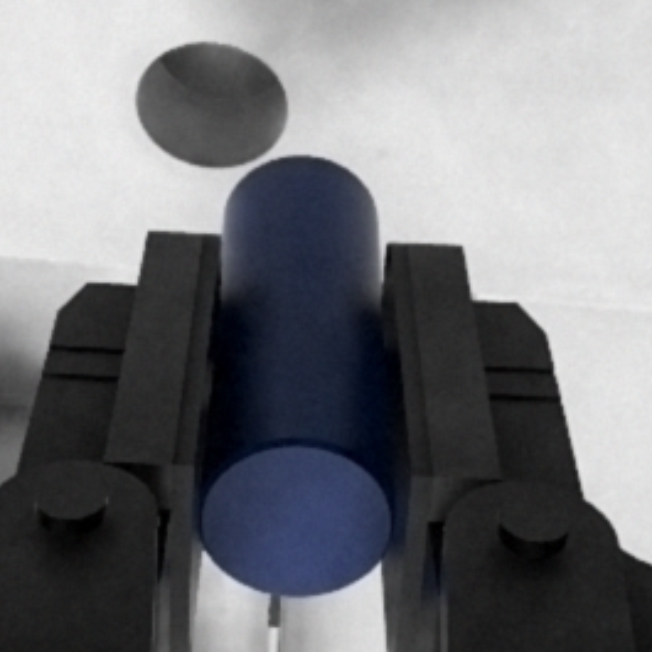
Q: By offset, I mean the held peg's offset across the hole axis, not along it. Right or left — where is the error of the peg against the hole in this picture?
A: Right
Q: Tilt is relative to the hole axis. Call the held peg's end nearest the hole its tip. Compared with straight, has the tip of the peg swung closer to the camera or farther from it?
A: farther
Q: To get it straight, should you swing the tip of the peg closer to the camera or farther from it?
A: closer
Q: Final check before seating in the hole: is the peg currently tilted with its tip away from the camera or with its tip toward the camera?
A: It is tilted with its tip 10° away from the camera.
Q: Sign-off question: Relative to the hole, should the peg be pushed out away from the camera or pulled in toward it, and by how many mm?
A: In toward the camera, 1 mm
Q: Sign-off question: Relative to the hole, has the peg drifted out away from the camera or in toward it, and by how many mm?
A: Out away from the camera, 1 mm
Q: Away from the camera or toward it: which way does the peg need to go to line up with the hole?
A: toward
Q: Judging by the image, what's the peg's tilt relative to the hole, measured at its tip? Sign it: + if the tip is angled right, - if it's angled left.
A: -2°
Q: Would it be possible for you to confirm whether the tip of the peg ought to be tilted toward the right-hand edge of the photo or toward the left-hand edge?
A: It ought to be tilted toward the right-hand edge.
